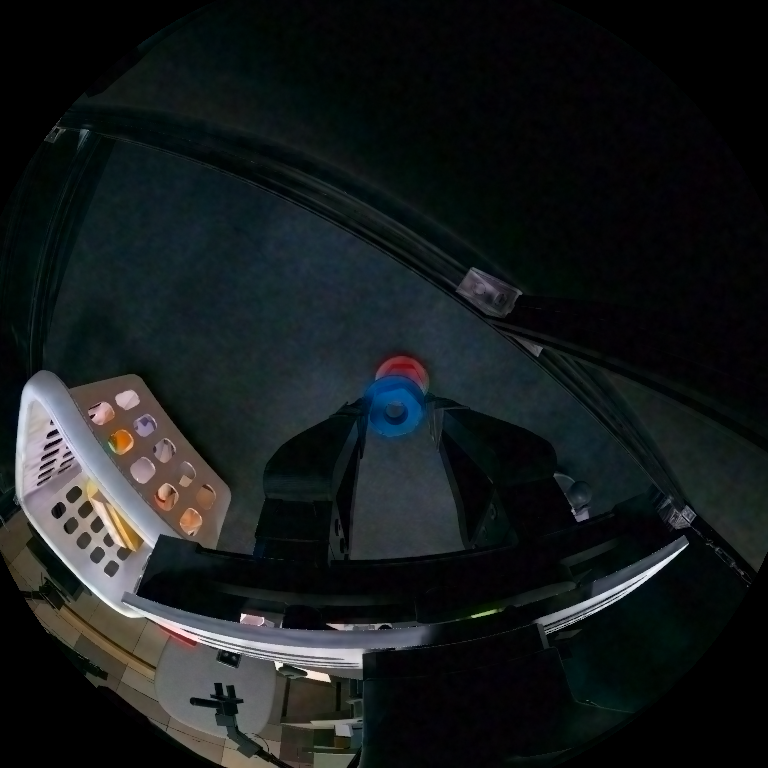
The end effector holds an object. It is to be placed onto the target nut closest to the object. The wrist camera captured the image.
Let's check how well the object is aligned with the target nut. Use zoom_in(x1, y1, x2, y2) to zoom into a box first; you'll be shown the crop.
zoom_in(340, 340, 450, 450)
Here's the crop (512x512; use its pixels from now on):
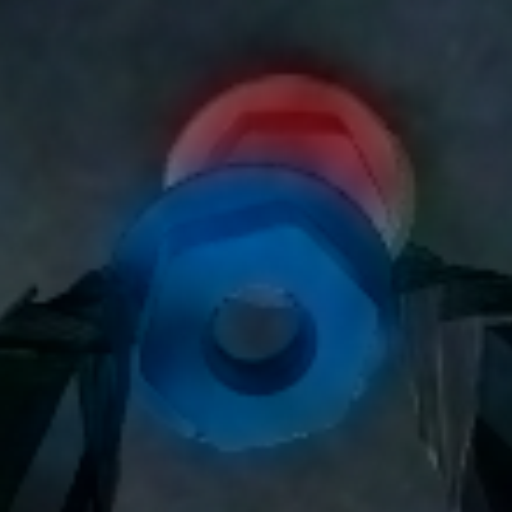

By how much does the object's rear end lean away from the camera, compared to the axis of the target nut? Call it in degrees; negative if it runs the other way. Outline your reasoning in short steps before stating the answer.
If it were straight, the object would be seen about 23° from end-on
It's seen about 19° from end-on
Its rear end leans 23 - 19 = 4° closer to the camera, so its leading end points farther from the camera
So: -4

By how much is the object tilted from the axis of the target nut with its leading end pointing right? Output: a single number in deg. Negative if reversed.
-1
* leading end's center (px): [249, 305]
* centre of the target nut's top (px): [293, 218]
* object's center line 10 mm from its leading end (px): [257, 333]
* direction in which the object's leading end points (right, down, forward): [-0.06, -0.24, 0.97]
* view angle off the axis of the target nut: 20°
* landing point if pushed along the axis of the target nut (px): [233, 232]
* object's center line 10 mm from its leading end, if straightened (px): [257, 339]
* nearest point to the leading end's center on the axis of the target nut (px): [318, 288]
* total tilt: 4°
